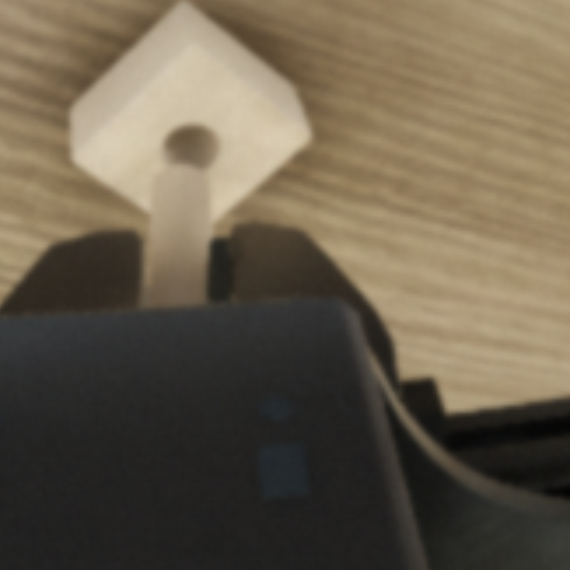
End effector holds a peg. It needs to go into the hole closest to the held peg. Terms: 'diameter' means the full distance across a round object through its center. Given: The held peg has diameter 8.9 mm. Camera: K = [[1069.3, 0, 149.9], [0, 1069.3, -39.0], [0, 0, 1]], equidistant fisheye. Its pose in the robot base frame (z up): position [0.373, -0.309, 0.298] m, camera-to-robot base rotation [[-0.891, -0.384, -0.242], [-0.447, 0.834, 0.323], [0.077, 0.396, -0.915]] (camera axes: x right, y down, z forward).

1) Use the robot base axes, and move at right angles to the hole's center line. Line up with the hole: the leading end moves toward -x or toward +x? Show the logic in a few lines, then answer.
Move to the right ≈ 2.7 mm, along [-0.81, -0.59, 0.00]
Move away from the viewer ≈ 7.1 mm, along [-0.59, 0.81, 0.00]
x: 2.7 × -0.81 + 7.1 × -0.59 = -6.4 mm
So: -x
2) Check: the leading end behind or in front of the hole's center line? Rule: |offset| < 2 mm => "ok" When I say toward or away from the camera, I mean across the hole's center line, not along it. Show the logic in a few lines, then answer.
Leading end at (180, 185), hole at (191, 150)
Gap along the axis ≈ 19.2 mm
Pushed straight in, it lands at (168, 119)
Its miss has a component of 35.1 px toward the viewer
Scale that way ≈ 4.97 px/mm
Offset = 35.1 / 4.97 = 7.1 mm
So: in front
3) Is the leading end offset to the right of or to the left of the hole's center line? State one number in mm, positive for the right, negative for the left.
-2.7
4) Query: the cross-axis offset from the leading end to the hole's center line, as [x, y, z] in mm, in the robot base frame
[-6.4, 4.1, 0.0]
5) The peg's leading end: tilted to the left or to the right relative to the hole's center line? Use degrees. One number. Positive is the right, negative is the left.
5
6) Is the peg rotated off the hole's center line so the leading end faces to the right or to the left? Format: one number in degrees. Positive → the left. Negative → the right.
-5
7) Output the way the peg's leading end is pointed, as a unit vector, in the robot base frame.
[-0.08, -0.04, -1.00]
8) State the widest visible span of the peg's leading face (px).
59 px
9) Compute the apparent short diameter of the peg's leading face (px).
48 px
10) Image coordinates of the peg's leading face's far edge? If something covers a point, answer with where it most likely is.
(184, 208)
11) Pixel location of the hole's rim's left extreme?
(162, 155)
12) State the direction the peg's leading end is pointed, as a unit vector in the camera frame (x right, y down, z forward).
[0.01, -0.40, 0.92]
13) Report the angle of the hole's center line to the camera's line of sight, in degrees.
34 degrees
